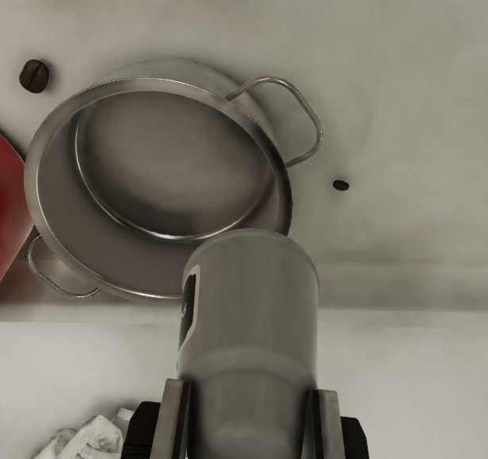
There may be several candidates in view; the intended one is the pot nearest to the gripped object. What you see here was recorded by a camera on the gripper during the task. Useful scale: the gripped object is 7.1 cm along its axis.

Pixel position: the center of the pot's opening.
(159, 206)
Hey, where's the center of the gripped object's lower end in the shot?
(251, 283)
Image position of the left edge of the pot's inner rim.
(34, 186)
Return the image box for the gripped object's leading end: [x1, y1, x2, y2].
[183, 227, 319, 333]
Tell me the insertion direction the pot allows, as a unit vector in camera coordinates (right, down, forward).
[0.00, -0.57, 0.82]
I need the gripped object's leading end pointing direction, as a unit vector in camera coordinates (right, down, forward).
[-0.01, -0.55, 0.83]
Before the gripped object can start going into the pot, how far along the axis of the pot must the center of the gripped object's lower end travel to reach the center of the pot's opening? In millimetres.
27.5 mm
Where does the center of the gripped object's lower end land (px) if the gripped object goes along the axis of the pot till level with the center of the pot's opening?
(253, 237)
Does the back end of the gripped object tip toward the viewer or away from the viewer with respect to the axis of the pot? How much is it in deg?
Toward, 1°
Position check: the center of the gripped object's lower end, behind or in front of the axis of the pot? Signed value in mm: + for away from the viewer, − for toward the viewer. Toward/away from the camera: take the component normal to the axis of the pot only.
+7.1
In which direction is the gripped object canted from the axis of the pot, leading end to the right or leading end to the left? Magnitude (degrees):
0°
